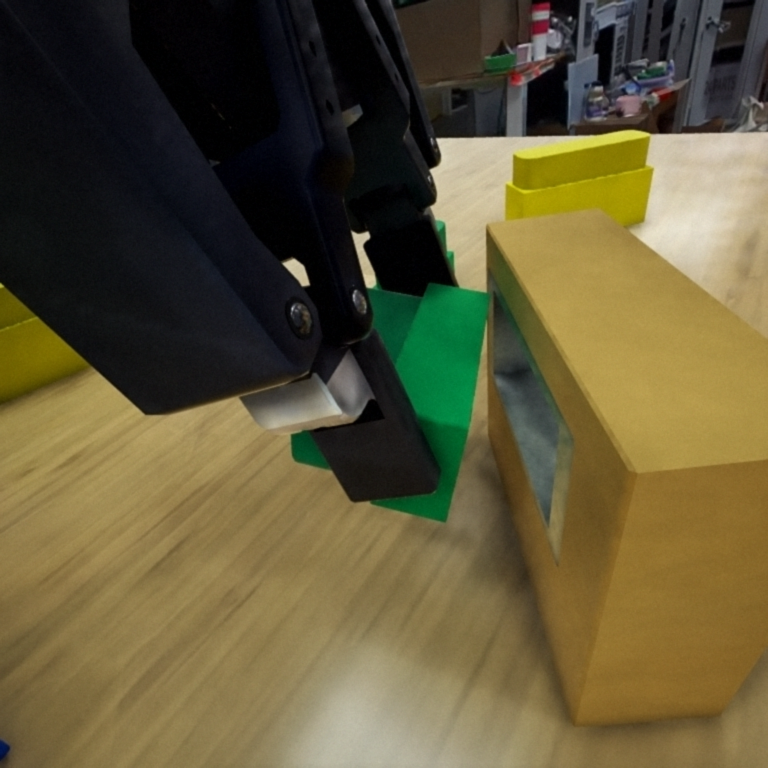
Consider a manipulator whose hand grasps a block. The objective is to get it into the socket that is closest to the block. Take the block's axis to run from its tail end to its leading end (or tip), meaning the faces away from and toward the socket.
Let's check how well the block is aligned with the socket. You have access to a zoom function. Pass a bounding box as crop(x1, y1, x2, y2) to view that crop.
crop(350, 240, 740, 630)
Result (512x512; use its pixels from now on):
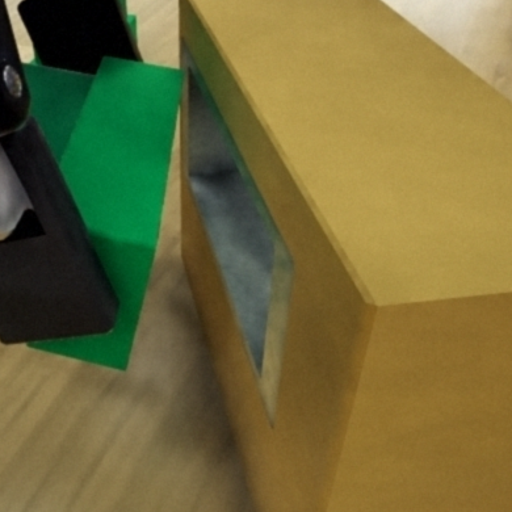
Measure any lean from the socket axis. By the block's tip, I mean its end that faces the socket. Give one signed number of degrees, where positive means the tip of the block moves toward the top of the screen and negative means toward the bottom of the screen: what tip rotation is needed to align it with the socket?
19
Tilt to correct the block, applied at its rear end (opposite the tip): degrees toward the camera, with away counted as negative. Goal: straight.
4°
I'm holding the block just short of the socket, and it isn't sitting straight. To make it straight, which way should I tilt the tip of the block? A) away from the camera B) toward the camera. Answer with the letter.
A
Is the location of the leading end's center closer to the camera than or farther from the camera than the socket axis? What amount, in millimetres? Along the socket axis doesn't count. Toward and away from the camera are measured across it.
Closer, 1.4 mm
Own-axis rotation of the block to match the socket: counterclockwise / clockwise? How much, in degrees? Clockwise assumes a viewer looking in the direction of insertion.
0°
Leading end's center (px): [158, 203]
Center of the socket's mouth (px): [220, 202]
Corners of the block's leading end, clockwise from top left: [185, 68], [157, 245], [125, 374], [159, 178]
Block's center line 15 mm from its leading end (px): [87, 188]
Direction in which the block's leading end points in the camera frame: [0.97, 0.20, -0.15]
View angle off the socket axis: 78°
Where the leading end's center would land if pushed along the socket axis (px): [220, 196]
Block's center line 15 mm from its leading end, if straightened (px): [85, 211]
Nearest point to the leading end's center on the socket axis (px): [158, 209]
